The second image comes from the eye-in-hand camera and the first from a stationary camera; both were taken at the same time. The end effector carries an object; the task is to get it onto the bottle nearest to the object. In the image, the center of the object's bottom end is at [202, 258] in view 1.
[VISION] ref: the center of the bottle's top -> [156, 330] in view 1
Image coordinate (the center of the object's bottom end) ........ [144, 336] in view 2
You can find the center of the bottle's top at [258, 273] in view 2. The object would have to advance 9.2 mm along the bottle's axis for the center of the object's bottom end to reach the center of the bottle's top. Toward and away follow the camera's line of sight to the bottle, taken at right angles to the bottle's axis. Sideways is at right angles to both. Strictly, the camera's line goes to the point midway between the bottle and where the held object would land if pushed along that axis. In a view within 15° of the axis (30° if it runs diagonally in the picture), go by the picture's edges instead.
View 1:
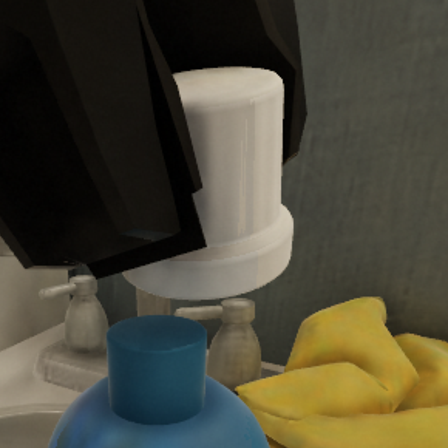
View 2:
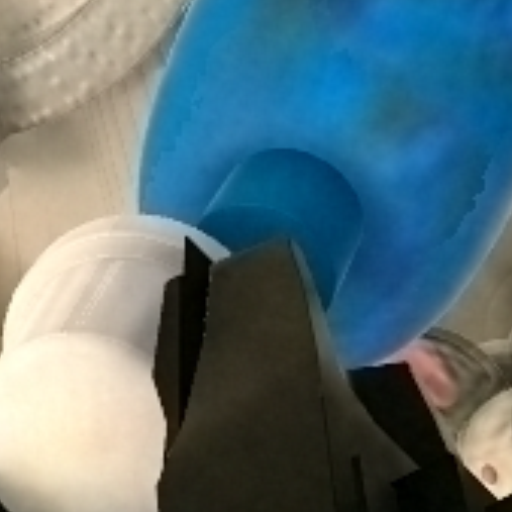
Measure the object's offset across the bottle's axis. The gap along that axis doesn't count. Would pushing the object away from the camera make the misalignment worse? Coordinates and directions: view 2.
Yes

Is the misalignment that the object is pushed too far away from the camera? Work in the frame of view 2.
Yes

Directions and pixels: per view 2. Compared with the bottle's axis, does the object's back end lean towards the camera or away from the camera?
towards

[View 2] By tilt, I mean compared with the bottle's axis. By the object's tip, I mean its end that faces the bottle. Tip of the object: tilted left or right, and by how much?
Left by 2°

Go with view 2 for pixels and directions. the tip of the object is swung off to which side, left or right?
left
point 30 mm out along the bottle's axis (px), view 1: [155, 105]
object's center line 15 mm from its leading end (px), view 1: [201, 155]
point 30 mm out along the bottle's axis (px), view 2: [155, 453]
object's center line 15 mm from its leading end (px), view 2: [107, 403]
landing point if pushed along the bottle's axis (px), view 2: [175, 288]
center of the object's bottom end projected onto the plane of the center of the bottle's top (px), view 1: [200, 316]

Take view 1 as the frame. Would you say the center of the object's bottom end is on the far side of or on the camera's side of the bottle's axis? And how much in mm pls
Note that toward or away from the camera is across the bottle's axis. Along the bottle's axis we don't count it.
6.3 mm to the far side
